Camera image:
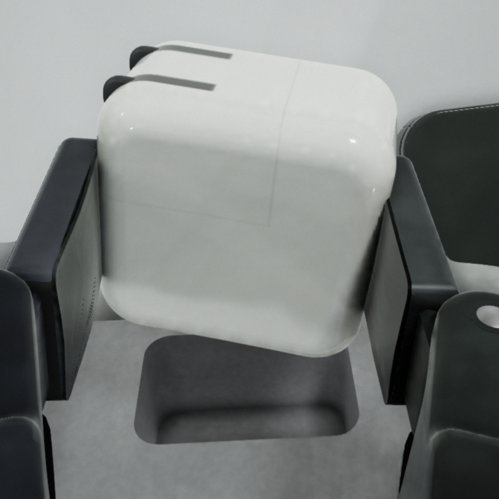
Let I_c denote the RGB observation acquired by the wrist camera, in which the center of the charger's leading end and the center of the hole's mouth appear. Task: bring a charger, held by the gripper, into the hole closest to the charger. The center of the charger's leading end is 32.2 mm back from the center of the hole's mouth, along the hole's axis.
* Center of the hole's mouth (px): (246, 381)
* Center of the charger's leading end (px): (236, 299)
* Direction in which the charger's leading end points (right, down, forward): [-0.10, 0.85, 0.52]
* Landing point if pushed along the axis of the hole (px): (244, 414)
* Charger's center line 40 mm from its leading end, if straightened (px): (222, 107)
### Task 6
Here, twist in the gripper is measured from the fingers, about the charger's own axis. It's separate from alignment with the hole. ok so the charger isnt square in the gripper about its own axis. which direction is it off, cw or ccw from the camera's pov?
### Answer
cw
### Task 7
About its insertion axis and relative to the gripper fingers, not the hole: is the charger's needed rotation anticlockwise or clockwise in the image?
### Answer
anticlockwise
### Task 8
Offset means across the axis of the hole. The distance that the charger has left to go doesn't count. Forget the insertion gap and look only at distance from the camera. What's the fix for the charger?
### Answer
Move it away from the camera.
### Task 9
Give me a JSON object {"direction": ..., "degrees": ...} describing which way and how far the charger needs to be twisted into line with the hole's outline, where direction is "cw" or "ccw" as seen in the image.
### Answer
{"direction": "ccw", "degrees": 11}
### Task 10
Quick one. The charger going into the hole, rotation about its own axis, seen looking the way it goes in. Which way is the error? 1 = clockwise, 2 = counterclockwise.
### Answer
1
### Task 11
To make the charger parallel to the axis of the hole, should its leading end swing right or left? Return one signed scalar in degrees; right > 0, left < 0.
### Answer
8
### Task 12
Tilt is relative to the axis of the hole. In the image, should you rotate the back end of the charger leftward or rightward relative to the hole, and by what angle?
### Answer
Leftward, 8°
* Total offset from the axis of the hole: 9 mm
